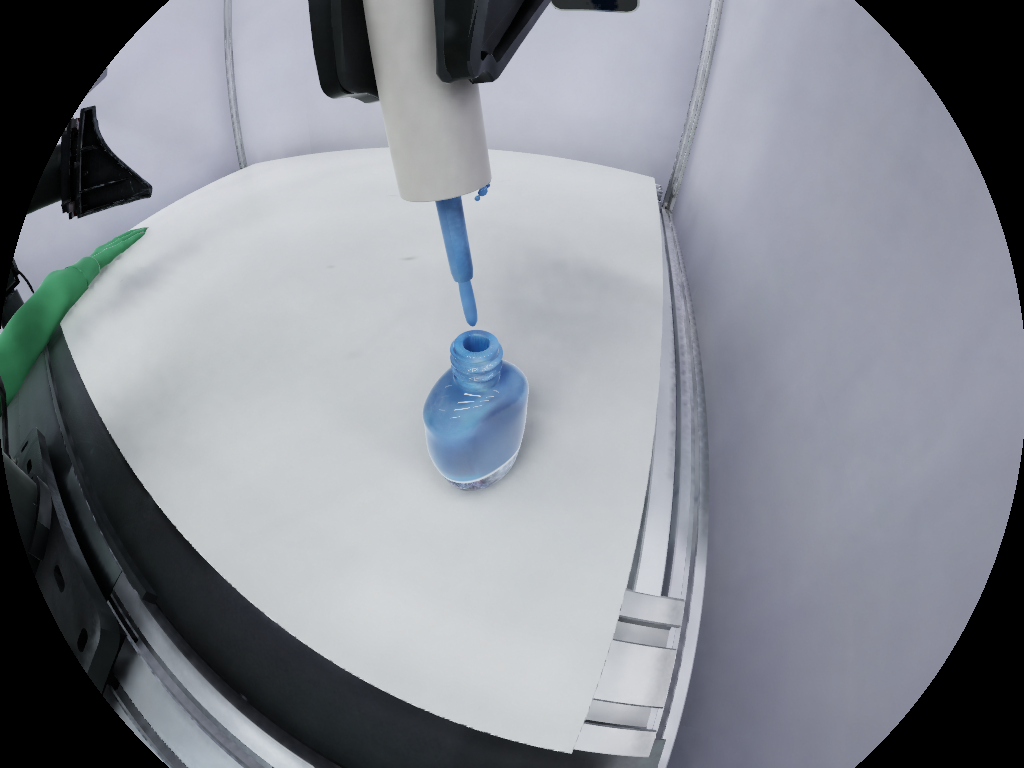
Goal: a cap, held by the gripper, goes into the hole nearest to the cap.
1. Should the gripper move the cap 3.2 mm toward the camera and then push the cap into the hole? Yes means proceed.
No. Tilt the cap's top 8° right and 4° away from the camera, pivoting on its lower end. Then make that move, and slide it straight in.
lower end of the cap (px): (472, 324)
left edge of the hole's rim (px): (462, 342)
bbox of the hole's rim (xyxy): [463, 334, 489, 351]
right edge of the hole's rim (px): (489, 342)
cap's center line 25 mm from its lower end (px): (453, 229)
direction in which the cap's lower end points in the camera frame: [0.08, 0.63, 0.78]
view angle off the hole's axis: 51°
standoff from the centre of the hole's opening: 2.9 mm
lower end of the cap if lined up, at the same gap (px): (476, 332)
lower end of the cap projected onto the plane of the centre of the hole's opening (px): (473, 334)
